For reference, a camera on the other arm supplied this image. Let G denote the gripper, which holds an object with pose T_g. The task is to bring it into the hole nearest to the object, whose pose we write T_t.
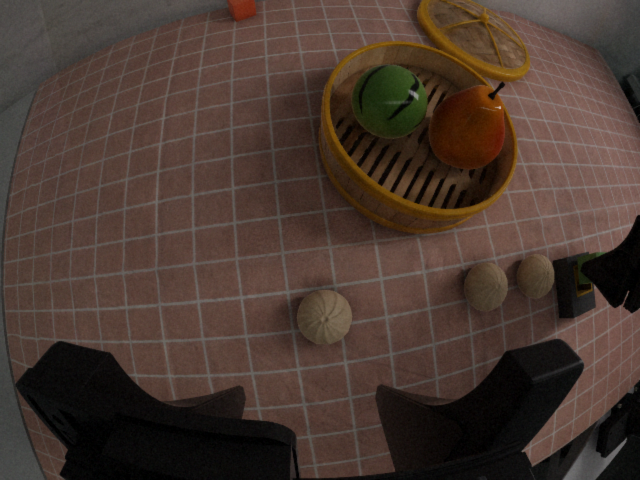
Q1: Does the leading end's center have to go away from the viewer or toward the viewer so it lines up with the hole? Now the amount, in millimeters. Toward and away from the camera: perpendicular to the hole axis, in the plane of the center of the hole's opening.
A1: Unclear from this view: somewhere between 1.0 mm toward and 10.0 mm away. A closer look or another angle would help.
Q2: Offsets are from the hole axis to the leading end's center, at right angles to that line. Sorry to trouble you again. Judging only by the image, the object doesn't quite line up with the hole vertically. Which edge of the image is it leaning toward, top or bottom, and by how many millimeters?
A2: Top, 10.5 mm
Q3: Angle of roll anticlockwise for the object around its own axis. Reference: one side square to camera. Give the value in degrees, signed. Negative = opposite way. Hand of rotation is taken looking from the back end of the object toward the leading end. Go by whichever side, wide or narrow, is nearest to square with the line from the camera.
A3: -4
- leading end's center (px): [585, 270]
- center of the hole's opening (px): [583, 278]
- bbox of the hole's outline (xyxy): [574, 263, 591, 294]
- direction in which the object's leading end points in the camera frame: [-0.03, 0.20, 0.98]
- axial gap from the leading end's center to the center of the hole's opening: 7.5 mm
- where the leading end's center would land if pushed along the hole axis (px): [581, 271]
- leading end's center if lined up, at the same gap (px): [587, 278]
